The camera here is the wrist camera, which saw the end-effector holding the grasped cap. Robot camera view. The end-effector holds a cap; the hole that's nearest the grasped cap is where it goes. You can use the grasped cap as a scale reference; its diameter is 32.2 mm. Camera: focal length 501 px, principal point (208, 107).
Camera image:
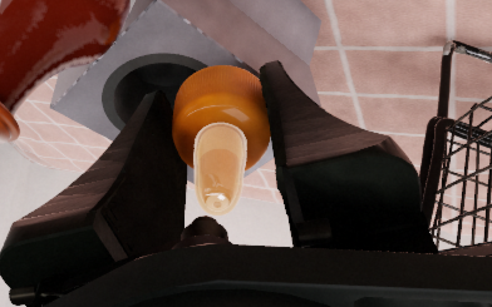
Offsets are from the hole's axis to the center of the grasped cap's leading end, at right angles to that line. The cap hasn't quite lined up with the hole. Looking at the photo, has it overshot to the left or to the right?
It has overshot to the right.

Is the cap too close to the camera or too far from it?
Too close

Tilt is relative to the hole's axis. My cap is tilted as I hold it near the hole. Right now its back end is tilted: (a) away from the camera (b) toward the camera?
b

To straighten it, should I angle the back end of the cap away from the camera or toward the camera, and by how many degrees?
Away from the camera, 14 degrees

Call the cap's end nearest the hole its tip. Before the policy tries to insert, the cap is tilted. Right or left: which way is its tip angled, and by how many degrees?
Right, 4 degrees

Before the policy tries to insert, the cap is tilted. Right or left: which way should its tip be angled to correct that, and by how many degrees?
Left, 4 degrees

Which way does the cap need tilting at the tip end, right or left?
Left
